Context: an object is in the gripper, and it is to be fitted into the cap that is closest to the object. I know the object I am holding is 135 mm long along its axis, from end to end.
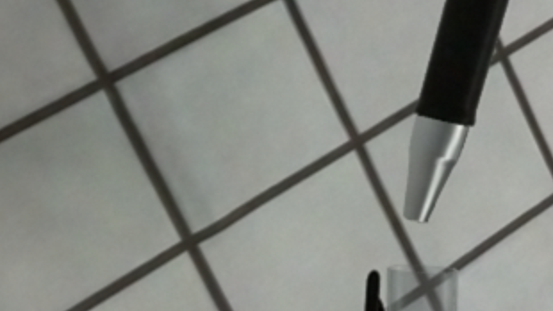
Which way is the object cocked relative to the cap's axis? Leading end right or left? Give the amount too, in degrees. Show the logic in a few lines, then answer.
Leading end at [414, 220]
20 mm back along its center line: [451, 88]
If it were straight, that would be at [415, 85]
The difference has a component of 36.0 px right
At about 7.28 px/mm, that's 36.0 / 7.28 = 4.9 mm
Its back end leans asin(4.9 / 20) = 14° that way, so its leading end points left
Answer: 14 deg left
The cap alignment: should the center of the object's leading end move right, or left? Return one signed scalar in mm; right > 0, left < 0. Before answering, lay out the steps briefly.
Leading end at [414, 220], cap at [421, 268]
Gap along the axis ≈ 6.8 mm
Pushed straight in, it lands at [414, 266]
Its miss has a component of 7.6 px left
Scale that way ≈ 7.24 px/mm
Offset = 7.6 / 7.24 = 1.0 mm
Answer: 1.0
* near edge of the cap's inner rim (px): [421, 272]
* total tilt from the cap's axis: 15 deg
